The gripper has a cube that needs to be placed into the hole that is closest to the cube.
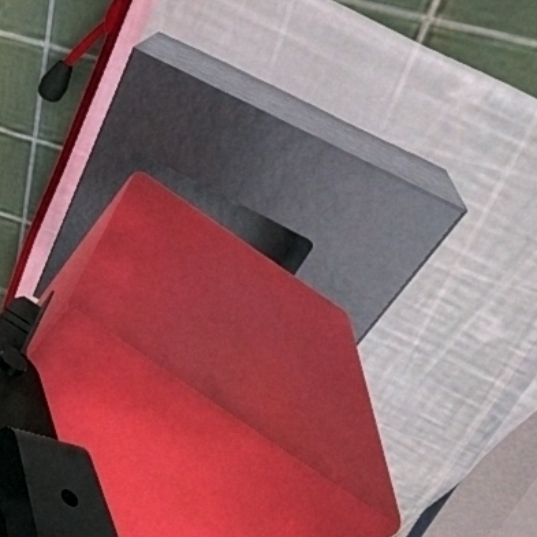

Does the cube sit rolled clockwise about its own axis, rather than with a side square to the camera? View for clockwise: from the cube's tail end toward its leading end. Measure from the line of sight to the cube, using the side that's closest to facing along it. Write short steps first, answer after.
Across its leading end, its midline runs from (73, 253) to (269, 384)
Square to the camera, that would run from (58, 293) to (293, 348)
So it's rolled about 25° clockwise
So: Yes
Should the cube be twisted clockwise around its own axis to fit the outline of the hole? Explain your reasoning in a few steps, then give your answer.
Across its leading end, its midline runs from (73, 253) to (269, 384)
Matched to the hole, that would run from (64, 269) to (282, 371)
So it's rolled about 11° clockwise
So: No
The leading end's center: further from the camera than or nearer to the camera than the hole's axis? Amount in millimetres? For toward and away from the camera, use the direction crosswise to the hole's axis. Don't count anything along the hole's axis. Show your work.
Leading end at (172, 319), hole at (182, 268)
Gap along the axis ≈ 64.4 mm
Pushed straight in, it lands at (208, 226)
Its miss has a component of 49.1 px nearer to the camera
Scale that way ≈ 2.13 px/mm
Offset = 49.1 / 2.13 = 23.1 mm
So: 23.1 mm nearer
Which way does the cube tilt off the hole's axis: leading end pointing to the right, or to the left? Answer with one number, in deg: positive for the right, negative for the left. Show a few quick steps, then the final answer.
Leading end at (172, 319)
50 mm back along its center line: (145, 452)
If it were straight, that would be at (124, 447)
The difference has a component of 21.4 px to the right
At about 4.54 px/mm, that's 21.4 / 4.54 = 4.7 mm
Its tail end leans asin(4.7 / 50) = 5° that way, so its leading end points to the left
So: -5
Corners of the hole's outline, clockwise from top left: (133, 149), (316, 242), (226, 374), (70, 290)
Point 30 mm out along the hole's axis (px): (165, 309)
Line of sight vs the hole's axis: 33 degrees
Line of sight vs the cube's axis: 36 degrees
